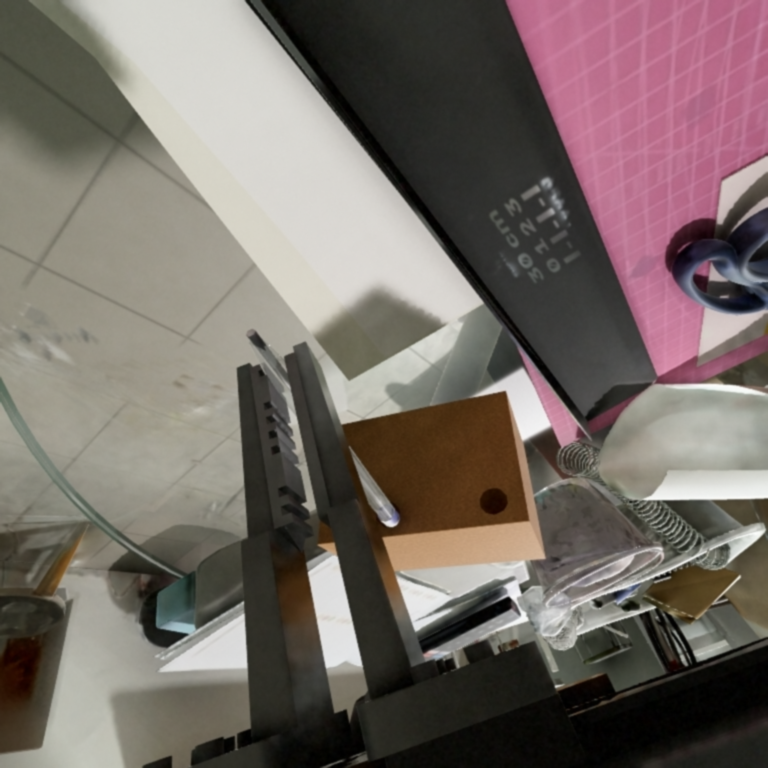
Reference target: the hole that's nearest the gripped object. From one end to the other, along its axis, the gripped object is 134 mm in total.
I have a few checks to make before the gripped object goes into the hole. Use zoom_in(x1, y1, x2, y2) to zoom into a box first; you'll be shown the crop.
zoom_in(330, 470, 430, 570)
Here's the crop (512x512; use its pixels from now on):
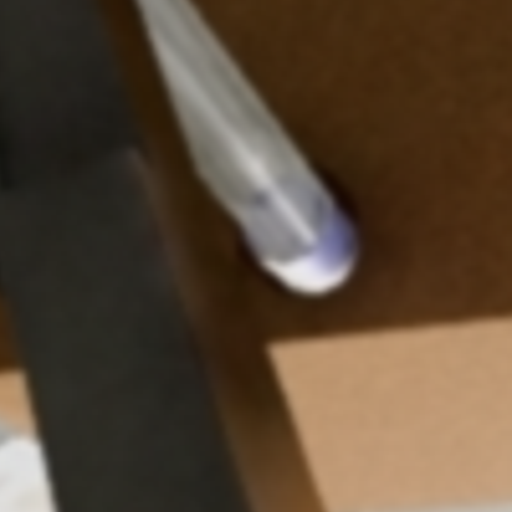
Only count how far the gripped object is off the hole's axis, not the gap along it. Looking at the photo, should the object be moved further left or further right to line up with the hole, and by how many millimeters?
Further left, 3.0 mm
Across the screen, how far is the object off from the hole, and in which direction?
3.0 mm to the right
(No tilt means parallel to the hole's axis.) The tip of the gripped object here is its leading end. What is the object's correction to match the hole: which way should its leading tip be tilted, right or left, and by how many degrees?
Right, 7.6 degrees
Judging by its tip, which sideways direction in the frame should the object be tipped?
Right
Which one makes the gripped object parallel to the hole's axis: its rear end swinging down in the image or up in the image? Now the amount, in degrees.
Up, 1.3°
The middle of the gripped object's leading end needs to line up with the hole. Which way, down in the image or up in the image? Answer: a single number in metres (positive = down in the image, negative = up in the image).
-0.0031
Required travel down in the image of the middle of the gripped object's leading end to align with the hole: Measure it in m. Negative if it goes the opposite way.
-0.0031
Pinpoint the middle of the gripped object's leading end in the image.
x=316, y=249
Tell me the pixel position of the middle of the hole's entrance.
x=296, y=229
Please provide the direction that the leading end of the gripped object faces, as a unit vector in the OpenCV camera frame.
[0.26, 0.55, 0.79]
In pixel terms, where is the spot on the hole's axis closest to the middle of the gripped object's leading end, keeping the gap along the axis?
x=285, y=220
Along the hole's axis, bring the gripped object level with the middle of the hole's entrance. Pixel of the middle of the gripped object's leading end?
x=327, y=258
